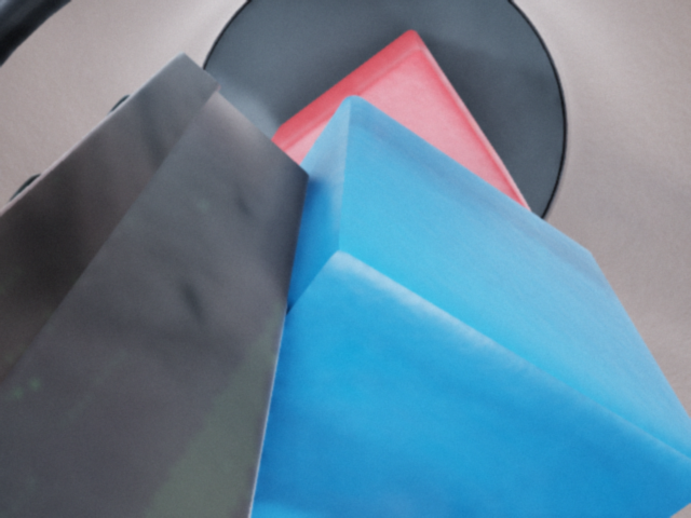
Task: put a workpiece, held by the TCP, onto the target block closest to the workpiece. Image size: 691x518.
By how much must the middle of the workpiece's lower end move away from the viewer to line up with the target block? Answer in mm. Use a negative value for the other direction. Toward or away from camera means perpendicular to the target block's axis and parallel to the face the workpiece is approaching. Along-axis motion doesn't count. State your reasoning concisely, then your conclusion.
Leading end at (388, 282), target block at (392, 199)
Gap along the axis ≈ 30.6 mm
Pushed straight on, it lands at (388, 201)
Its miss has a component of 1.9 px away from the viewer
Scale that way ≈ 5.75 px/mm
Offset = 1.9 / 5.75 = 0.3 mm
Final answer: -0.3

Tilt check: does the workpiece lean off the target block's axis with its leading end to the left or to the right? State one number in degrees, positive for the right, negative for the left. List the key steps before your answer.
Leading end at (388, 282)
30 mm back along its center line: (397, 470)
If it were straight, that would be at (390, 442)
The difference has a component of 6.7 px to the right
At about 12.12 px/mm, that's 6.7 / 12.12 = 0.6 mm
Its rear end leans asin(0.6 / 30) = 1° that way, so its leading end points to the left
Final answer: -1

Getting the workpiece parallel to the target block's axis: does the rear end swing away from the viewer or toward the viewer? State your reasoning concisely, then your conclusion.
If it were straight, the workpiece would be seen about 26° from end-on
It's seen about 32° from end-on
Its rear end leans 32 - 26 = 6° away from the viewer, so its leading end points toward the viewer
Final answer: Toward

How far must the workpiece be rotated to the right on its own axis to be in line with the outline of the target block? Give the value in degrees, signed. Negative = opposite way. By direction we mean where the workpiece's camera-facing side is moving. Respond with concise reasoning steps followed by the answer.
Across its leading end, its midline runs from (267, 209) to (498, 347)
Matched to the target block, that would run from (300, 175) to (464, 373)
So it's rolled about 20° to the left
Final answer: 20

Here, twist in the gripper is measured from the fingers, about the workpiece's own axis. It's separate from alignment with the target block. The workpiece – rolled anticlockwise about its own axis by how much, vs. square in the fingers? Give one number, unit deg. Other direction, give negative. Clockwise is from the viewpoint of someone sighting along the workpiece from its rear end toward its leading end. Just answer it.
11

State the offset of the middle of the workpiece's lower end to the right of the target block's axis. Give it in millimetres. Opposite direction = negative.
-0.7

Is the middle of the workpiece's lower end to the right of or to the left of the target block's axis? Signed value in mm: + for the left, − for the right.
0.7
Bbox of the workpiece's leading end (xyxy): [198, 86, 594, 429]
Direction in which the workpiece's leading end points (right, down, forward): [0.03, -0.49, 0.87]
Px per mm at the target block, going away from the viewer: 5.8
